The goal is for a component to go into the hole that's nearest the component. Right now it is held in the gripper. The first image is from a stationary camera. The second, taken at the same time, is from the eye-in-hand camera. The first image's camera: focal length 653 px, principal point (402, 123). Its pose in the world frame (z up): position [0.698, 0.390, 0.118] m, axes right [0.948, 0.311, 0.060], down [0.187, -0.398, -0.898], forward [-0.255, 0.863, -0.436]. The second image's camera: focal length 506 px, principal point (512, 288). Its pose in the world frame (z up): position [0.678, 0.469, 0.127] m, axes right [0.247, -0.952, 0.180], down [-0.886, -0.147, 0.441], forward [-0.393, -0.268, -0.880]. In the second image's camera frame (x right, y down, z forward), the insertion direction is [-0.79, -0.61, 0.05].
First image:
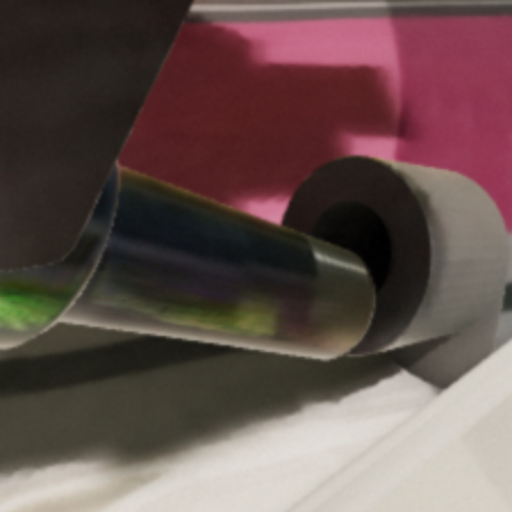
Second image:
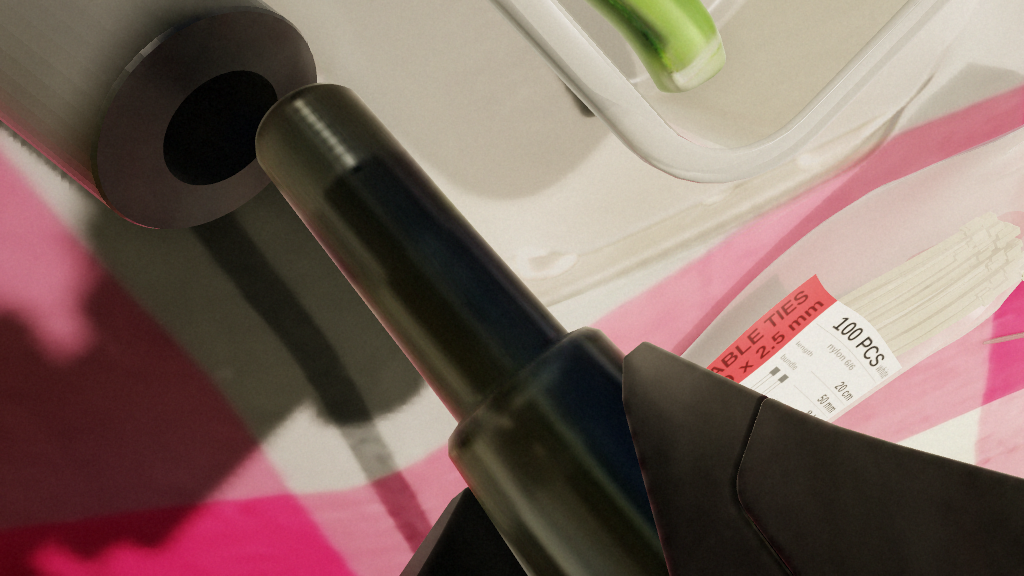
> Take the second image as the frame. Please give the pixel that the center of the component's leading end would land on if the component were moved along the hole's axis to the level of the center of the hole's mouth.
(273, 101)
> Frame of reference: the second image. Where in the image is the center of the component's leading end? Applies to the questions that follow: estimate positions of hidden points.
(309, 129)
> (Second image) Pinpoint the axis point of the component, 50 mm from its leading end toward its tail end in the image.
(487, 346)
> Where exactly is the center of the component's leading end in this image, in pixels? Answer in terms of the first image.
(336, 303)
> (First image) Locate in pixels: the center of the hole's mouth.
(347, 253)
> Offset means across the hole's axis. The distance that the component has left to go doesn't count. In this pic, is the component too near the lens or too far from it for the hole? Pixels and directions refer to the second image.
Too far
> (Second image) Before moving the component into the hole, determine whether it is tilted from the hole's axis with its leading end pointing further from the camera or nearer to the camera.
Further
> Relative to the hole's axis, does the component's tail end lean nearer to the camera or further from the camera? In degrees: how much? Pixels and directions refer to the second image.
Nearer, 8.3 degrees
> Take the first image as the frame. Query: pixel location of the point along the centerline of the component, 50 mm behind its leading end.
(106, 242)
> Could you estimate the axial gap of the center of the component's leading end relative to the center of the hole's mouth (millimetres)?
8 mm
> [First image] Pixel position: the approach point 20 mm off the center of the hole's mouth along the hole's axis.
(282, 255)
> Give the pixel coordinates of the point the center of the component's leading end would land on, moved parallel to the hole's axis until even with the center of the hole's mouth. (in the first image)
(360, 300)
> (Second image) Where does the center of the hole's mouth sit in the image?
(226, 130)
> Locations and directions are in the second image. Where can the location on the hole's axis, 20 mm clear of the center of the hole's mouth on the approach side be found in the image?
(318, 203)
